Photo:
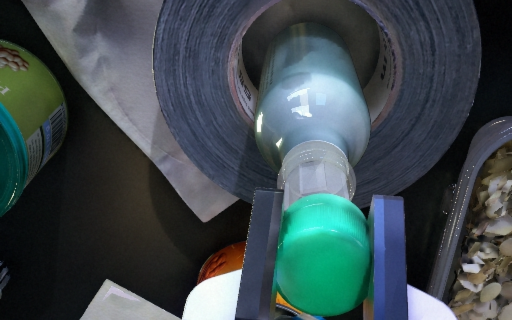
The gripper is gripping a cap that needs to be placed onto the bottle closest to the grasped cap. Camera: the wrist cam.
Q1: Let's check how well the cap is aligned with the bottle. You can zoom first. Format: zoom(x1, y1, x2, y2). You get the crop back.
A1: zoom(210, 130, 400, 320)
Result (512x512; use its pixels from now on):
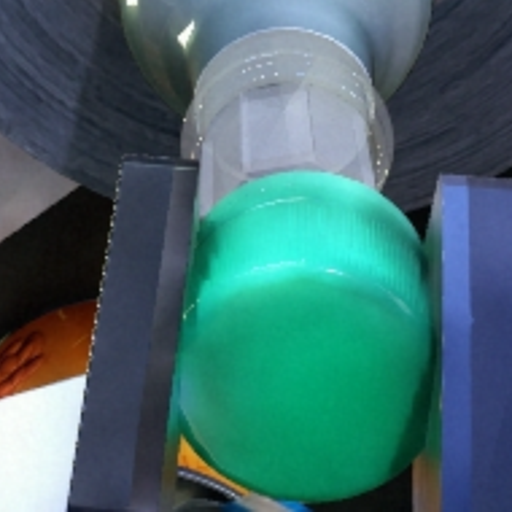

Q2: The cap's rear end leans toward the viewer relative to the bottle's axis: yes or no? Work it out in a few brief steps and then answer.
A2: If it were straight, the cap would be seen about 34° from end-on
It's seen about 28° from end-on
Its rear end leans 34 - 28 = 6° toward the viewer, so its leading end points away from the viewer
=> Yes

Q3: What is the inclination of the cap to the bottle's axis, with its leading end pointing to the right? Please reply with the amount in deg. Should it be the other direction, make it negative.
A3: 3

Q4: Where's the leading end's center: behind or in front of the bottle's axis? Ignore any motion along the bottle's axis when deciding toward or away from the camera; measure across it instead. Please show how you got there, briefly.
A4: Leading end at (305, 282), bottle at (293, 231)
Gap along the axis ≈ 13.3 mm
Pushed straight on, it lands at (299, 215)
Its miss has a component of 16.0 px toward the viewer
Scale that way ≈ 7.73 px/mm
Offset = 16.0 / 7.73 = 2.1 mm
=> In front

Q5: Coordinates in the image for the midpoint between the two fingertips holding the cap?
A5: (312, 220)

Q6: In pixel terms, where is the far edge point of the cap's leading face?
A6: (313, 389)

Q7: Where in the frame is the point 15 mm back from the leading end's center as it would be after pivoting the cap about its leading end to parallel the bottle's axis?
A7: (313, 372)
